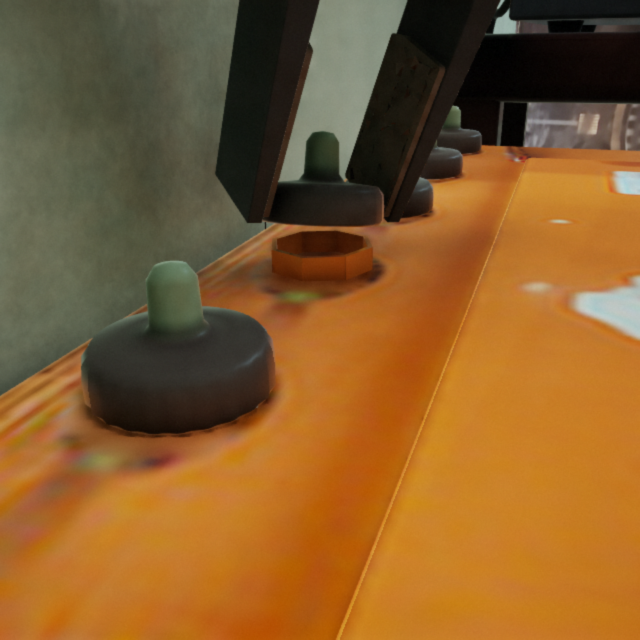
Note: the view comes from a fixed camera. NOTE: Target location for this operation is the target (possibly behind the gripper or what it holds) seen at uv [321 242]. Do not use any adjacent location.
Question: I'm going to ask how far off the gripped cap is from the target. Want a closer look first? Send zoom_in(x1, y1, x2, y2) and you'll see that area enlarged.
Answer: zoom_in(170, 100, 380, 310)
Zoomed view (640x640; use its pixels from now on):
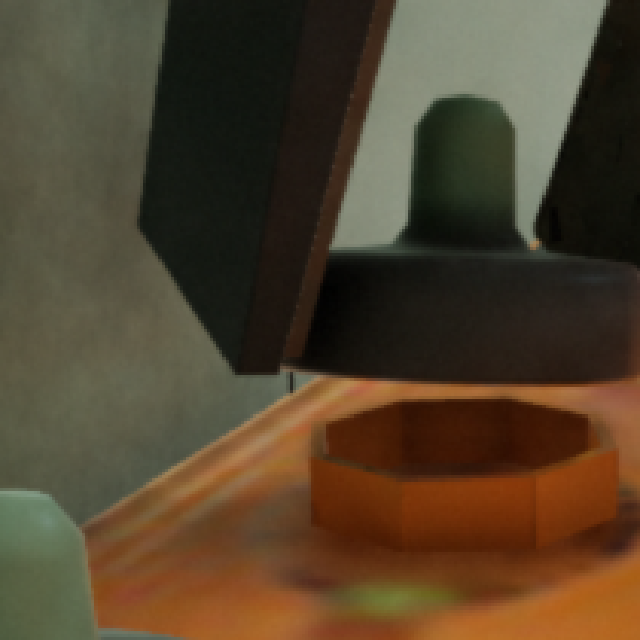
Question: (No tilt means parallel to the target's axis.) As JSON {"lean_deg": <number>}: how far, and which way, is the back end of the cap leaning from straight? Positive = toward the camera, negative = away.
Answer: {"lean_deg": -10}
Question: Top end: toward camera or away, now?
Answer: away
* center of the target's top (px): [460, 434]
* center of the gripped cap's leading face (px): [456, 371]
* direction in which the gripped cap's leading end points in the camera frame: [-0.04, 0.98, 0.21]
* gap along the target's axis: 6 mm
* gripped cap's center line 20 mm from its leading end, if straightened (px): [453, 152]
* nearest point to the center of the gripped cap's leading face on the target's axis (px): [459, 371]
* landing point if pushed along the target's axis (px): [457, 434]
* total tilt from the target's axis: 11°
